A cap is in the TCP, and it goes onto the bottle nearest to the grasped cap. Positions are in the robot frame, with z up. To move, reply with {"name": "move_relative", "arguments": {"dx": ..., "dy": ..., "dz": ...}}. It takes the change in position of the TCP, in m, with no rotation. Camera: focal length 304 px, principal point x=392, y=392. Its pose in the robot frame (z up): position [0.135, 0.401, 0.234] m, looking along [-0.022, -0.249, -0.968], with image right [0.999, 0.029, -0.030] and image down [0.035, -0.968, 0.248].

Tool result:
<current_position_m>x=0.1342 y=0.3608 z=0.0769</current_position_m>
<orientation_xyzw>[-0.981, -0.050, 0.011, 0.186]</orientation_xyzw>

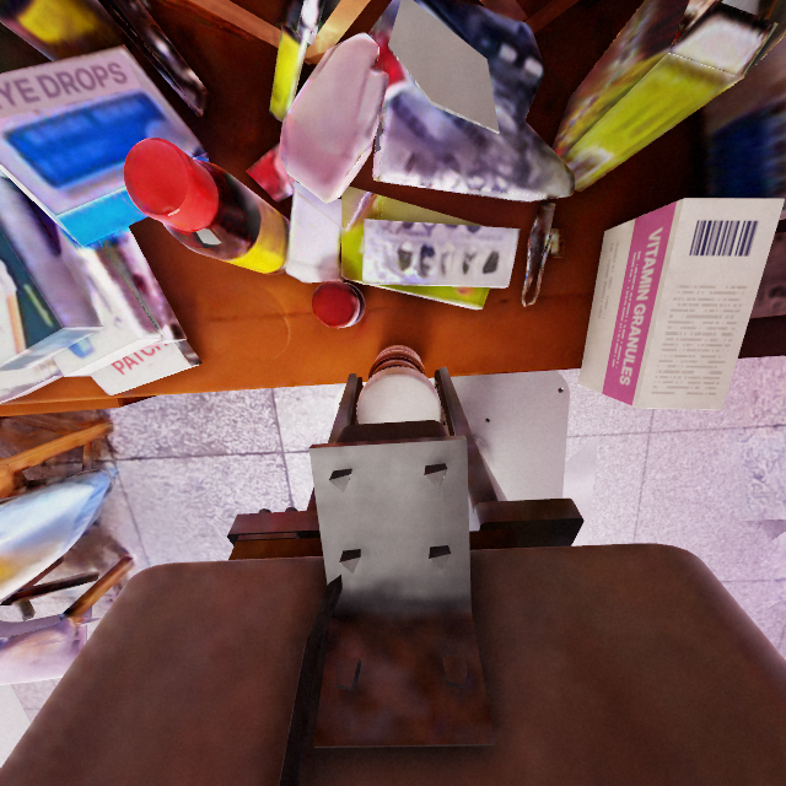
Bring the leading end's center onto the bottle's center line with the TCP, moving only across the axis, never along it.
{"name": "move_relative", "arguments": {"dx": -0.0016, "dy": 0.0001, "dz": 0.0000}}
